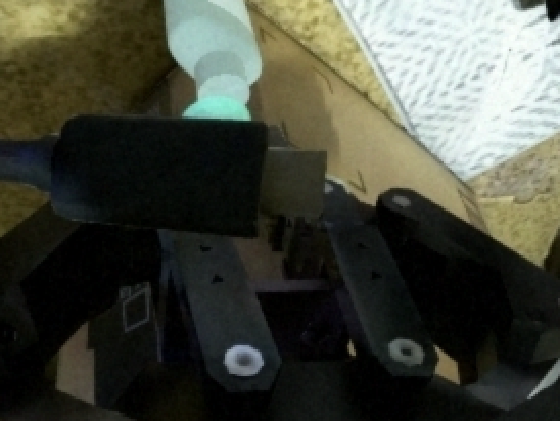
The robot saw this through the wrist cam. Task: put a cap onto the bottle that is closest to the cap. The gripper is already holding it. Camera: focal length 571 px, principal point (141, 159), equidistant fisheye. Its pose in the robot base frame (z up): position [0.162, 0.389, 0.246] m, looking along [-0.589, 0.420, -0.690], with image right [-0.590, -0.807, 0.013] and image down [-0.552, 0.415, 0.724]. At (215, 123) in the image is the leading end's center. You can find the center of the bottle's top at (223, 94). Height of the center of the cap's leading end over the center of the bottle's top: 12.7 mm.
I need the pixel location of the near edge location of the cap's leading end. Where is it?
(210, 96)
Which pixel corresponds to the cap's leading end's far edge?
(219, 147)
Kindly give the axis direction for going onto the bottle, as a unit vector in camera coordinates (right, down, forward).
[-0.01, -0.72, 0.69]
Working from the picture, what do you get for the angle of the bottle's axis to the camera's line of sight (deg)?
40.7 deg
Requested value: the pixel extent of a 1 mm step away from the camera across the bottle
2.3
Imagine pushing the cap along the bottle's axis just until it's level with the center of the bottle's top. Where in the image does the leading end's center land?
(211, 96)
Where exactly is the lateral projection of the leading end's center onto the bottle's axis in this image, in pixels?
(228, 120)
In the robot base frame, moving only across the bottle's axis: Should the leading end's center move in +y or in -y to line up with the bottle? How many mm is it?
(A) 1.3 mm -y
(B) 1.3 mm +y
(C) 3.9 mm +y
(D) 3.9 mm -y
D
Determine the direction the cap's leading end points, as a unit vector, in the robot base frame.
[0.01, 0.00, -1.00]
